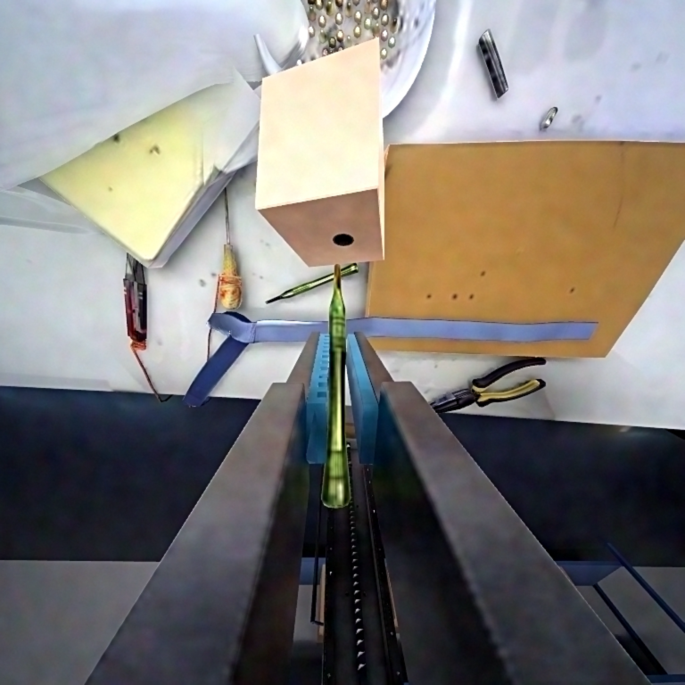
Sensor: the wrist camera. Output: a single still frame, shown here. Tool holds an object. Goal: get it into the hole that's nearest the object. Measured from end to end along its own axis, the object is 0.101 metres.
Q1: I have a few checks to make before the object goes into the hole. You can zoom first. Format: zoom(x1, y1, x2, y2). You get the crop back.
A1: zoom(280, 230, 410, 360)
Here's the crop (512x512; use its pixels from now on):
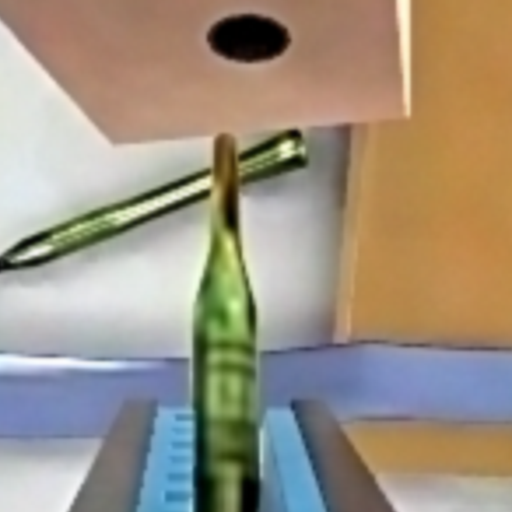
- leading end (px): (225, 141)
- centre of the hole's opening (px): (248, 39)
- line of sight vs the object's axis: 50°
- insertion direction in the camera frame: [0.02, -1.00, 0.08]
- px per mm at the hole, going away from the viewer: 4.4
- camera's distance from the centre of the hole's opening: 11.8 cm
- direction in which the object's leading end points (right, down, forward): [0.00, -0.95, 0.33]
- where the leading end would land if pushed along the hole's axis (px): (227, 37)
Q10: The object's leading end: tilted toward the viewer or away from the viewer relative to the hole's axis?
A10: away
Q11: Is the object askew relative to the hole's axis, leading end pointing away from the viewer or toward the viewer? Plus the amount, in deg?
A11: away, 15°
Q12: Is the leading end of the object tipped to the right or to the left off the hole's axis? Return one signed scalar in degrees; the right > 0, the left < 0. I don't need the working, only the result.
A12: -1
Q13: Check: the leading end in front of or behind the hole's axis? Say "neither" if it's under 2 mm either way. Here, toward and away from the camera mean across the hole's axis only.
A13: neither
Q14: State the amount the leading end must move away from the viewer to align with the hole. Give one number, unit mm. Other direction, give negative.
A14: 0
